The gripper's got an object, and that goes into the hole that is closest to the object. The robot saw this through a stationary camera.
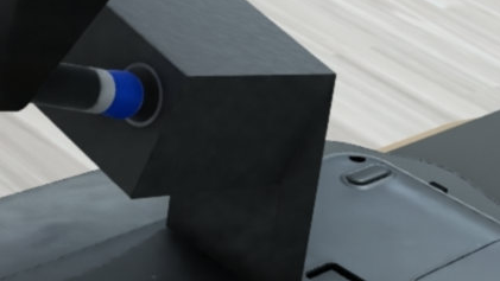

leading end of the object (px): x=128, y=96
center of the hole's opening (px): x=139, y=94
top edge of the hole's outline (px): x=138, y=66
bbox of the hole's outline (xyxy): [119, 66, 159, 122]
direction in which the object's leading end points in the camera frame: [0.53, 0.10, 0.84]
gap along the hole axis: 4.4 mm
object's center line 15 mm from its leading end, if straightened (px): x=83, y=97
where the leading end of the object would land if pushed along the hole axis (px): x=141, y=95
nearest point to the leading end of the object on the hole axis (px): x=126, y=94
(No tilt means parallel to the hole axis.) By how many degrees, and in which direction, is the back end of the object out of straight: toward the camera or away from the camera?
6°, toward the camera
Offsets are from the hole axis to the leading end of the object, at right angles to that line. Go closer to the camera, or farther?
Farther.
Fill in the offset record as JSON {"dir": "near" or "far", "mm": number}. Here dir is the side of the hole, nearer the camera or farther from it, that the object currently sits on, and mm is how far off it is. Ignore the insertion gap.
{"dir": "near", "mm": 0.8}
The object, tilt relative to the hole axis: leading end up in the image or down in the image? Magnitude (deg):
7° down
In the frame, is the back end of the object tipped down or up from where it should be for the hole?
up
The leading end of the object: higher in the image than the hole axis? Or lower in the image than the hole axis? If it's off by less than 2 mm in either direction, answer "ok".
ok
